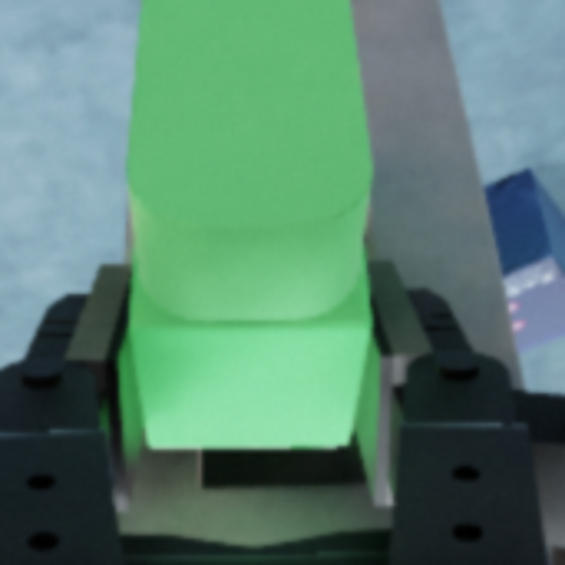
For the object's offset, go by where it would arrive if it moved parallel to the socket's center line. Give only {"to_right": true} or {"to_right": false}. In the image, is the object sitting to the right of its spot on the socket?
{"to_right": false}
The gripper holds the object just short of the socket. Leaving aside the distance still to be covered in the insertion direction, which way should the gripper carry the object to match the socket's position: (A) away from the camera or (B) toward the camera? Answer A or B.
B
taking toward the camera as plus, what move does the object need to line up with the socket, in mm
+3.0 mm
